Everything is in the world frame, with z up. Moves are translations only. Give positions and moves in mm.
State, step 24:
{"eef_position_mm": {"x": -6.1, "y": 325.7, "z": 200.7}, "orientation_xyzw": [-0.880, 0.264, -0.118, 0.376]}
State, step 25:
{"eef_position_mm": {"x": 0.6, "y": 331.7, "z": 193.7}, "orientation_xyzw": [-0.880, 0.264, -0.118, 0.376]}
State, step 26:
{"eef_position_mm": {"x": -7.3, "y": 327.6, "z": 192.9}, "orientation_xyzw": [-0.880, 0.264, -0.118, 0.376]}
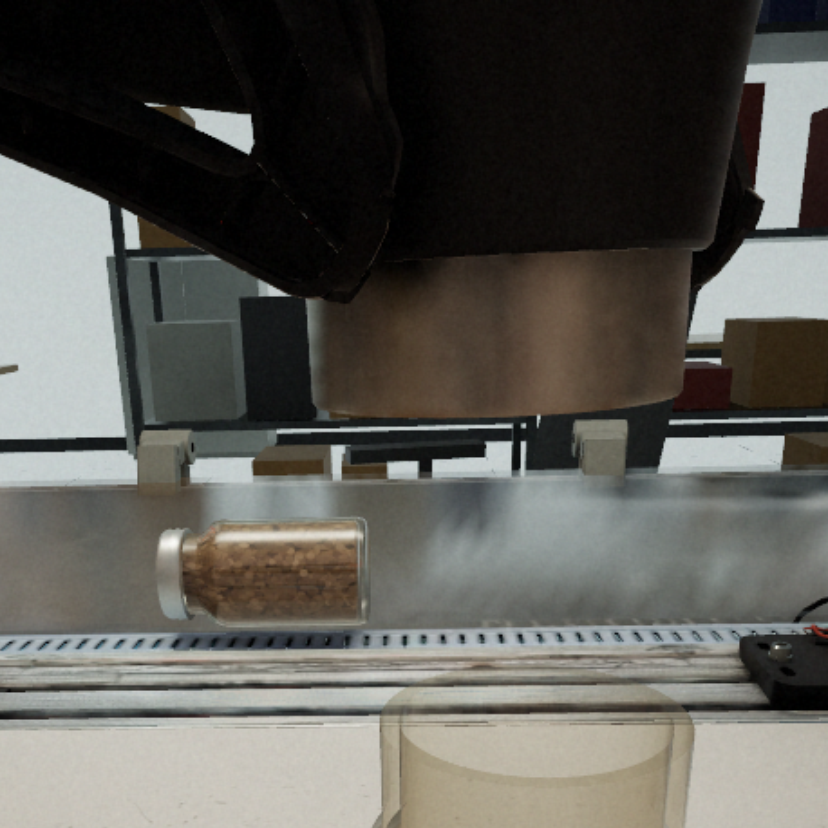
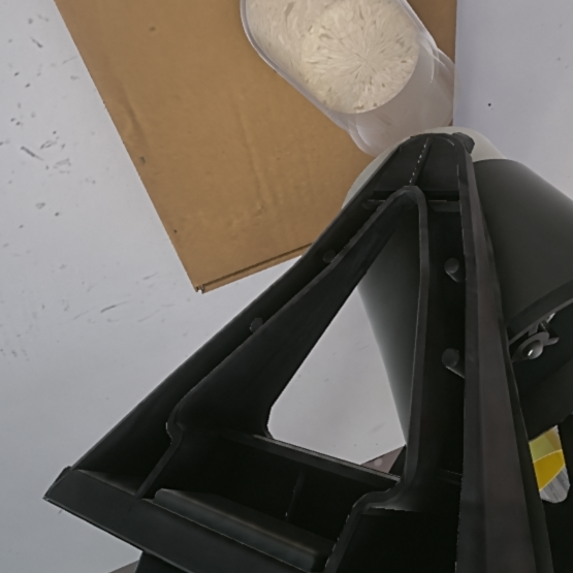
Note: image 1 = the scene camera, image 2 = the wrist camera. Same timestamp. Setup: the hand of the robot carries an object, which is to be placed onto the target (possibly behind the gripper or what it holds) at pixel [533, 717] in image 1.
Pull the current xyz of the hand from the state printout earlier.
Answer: {"x": -7.3, "y": 327.6, "z": 192.9}
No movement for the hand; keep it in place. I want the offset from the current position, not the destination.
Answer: {"x": 0.0, "y": 0.0, "z": 0.0}
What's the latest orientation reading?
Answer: [-0.880, 0.264, -0.118, 0.376]
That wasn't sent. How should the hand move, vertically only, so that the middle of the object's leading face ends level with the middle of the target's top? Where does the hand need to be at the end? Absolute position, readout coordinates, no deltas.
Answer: {"x": -7.3, "y": 327.6, "z": 154.0}
